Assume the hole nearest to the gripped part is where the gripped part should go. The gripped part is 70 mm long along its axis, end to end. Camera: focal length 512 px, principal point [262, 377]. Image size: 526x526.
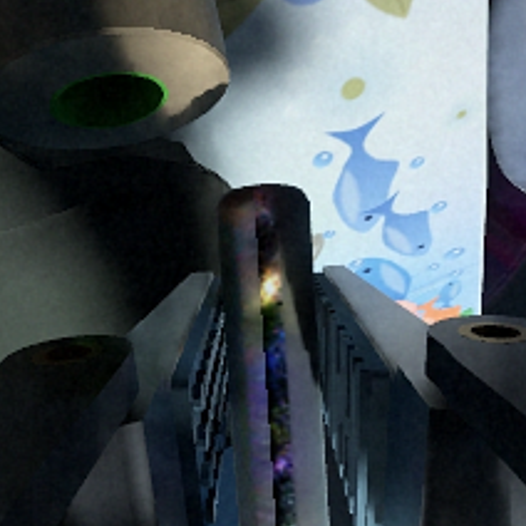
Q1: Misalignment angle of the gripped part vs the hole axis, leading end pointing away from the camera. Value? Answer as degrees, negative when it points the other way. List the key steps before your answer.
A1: If it were straight, the gripped part would be seen about 79° from end-on
It's seen about 75° from end-on
Its back end leans 79 - 75 = 4° towards the camera, so its leading end points away from the camera
=> +4

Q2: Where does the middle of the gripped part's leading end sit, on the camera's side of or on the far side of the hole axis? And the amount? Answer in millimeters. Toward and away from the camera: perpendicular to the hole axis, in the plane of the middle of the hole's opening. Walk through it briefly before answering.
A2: Leading end at [262, 197], hole at [110, 103]
Gap along the axis ≈ 20.4 mm
Pushed straight in, it lands at [237, 84]
Its miss has a component of 7.8 px away from the camera
Scale that way ≈ 2.43 px/mm
Offset = 7.8 / 2.43 = 3.2 mm
=> Far side, 3.2 mm

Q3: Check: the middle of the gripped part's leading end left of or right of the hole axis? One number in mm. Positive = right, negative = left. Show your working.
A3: Leading end at [262, 197], hole at [110, 103]
Gap along the axis ≈ 20.4 mm
Pushed straight in, it lands at [237, 84]
Its miss has a component of 127.6 px right
Scale that way ≈ 5.56 px/mm
Offset = 127.6 / 5.56 = 22.9 mm
=> +22.9

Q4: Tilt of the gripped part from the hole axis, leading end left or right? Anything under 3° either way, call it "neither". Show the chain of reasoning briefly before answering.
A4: Leading end at [262, 197]
50 mm back along its center line: [275, 457]
If it were straight, that would be at [316, 447]
The difference has a component of 42.8 px left
At about 5.0 px/mm, that's 42.8 / 5.0 = 8.6 mm
Its back end leans asin(8.6 / 50) = 10° that way, so its leading end points right
=> Right

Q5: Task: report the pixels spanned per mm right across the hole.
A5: 5.7

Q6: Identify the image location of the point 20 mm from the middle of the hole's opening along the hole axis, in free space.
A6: [139, 217]

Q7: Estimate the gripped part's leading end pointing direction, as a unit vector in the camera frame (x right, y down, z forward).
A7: [-0.05, -1.00, -0.07]

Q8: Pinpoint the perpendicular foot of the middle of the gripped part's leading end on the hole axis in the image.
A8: [140, 220]
